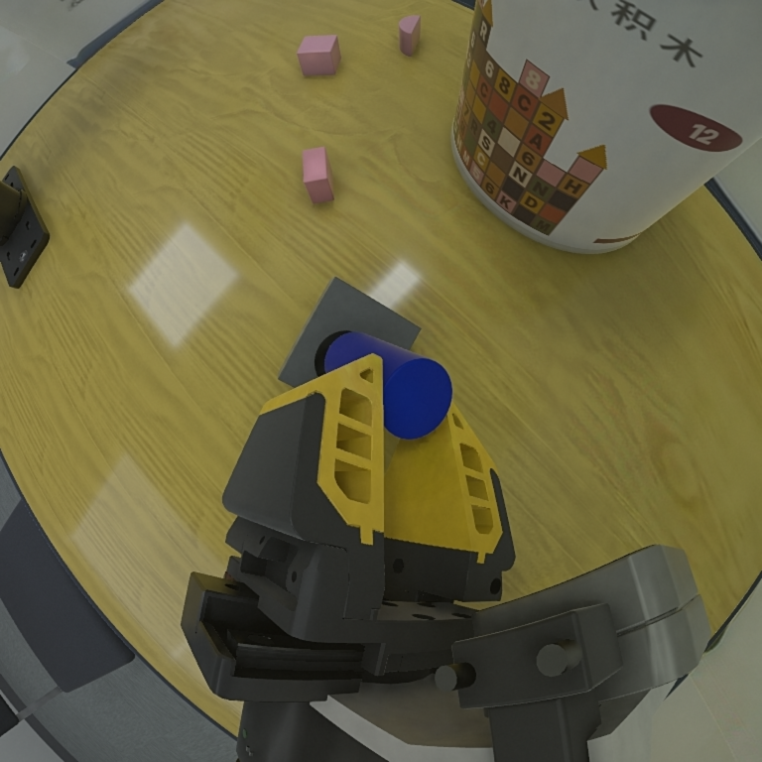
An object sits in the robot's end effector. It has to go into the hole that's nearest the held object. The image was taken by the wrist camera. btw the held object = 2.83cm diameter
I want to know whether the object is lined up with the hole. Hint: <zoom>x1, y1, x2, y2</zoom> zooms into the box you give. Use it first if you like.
<zoom>280, 300, 430, 450</zoom>
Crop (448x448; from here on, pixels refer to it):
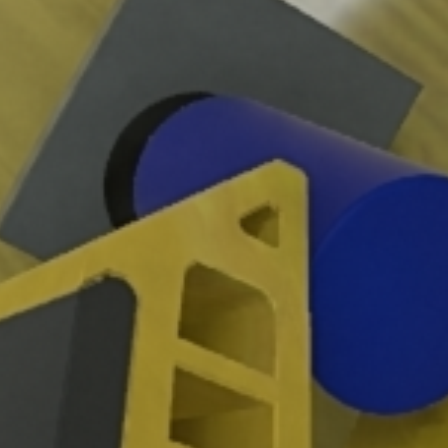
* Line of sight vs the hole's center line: 11°

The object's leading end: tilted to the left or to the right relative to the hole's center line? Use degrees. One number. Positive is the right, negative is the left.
-11
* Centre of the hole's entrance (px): [198, 186]
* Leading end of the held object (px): [219, 185]

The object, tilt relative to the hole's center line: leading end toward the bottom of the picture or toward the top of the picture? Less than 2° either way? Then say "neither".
Up
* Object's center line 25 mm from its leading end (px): [288, 225]

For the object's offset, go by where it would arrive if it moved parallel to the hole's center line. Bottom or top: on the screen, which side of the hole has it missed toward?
top

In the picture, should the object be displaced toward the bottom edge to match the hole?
Yes

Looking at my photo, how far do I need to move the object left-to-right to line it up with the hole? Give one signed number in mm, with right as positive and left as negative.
-1.1 mm

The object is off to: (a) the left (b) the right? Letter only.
b
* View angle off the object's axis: 26°

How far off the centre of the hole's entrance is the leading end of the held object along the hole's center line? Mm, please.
Unclear when looking along the axis: about 0 to 17 mm. A side view would settle it.
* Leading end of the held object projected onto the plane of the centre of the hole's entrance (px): [204, 176]
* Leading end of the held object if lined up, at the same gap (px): [212, 195]
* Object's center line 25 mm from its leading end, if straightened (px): [253, 206]
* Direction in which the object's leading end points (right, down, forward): [-0.44, -0.26, 0.86]
